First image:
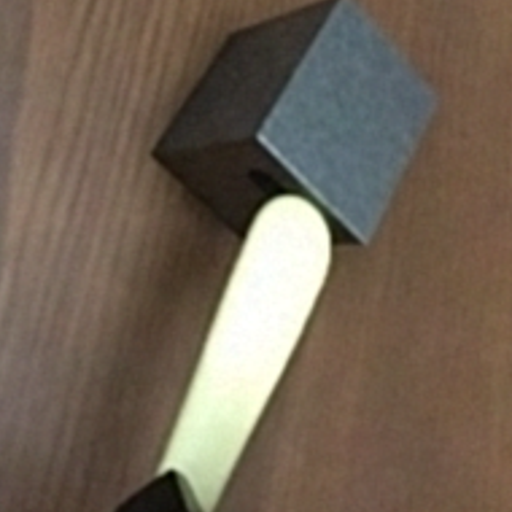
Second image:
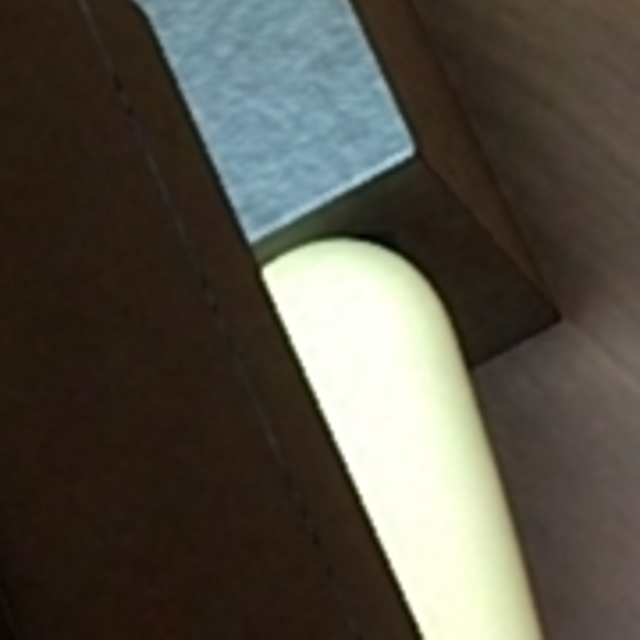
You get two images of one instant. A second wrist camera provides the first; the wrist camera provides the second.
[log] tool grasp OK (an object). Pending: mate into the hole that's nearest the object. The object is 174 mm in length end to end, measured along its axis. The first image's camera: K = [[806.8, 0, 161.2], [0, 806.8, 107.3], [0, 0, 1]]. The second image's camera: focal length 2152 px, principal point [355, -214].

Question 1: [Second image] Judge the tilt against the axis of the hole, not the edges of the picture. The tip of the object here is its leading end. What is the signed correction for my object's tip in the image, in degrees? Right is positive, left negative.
-3°

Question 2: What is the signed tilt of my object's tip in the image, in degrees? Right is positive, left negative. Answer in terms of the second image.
3°

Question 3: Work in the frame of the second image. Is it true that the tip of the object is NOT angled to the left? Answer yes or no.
yes

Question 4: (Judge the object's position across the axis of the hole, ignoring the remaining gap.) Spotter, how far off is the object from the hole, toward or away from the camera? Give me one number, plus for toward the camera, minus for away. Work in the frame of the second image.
+6 mm

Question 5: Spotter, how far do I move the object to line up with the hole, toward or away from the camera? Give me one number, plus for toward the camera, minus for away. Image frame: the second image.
-6 mm

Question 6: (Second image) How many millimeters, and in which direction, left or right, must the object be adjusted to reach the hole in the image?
2 mm, left

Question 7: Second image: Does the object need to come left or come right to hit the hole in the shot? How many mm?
Left, 2 mm

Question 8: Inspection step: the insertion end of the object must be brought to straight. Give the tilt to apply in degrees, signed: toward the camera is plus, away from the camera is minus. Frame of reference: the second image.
9°

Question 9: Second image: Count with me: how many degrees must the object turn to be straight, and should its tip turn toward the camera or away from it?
9 degrees, toward the camera.
